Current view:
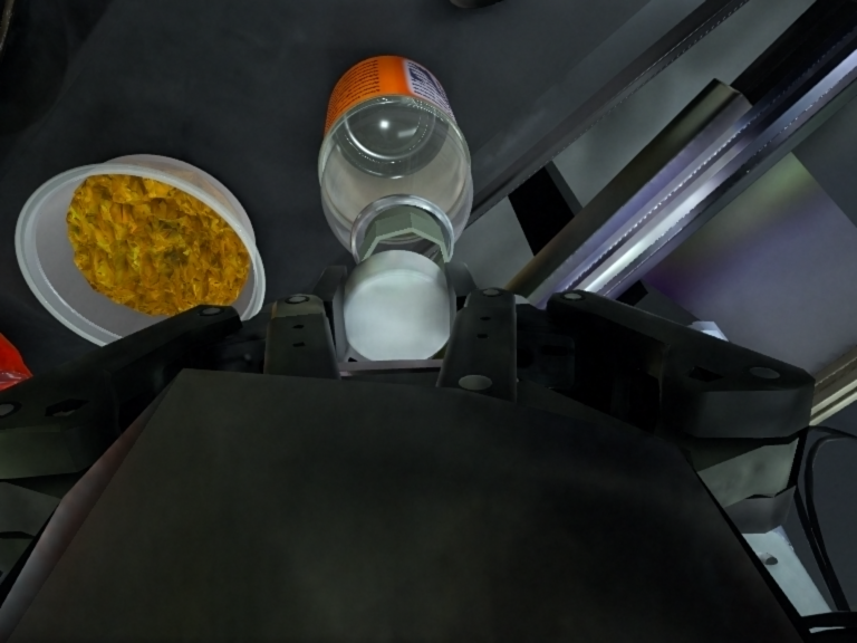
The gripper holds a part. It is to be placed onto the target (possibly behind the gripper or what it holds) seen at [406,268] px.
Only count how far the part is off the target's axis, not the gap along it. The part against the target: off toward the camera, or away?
away
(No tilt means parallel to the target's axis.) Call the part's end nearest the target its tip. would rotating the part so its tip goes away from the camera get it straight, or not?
no
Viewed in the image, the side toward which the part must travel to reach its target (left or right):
Right
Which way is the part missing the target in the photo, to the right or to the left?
It's missing it to the left.
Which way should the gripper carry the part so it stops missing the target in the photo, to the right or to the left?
It should carry it to the right.
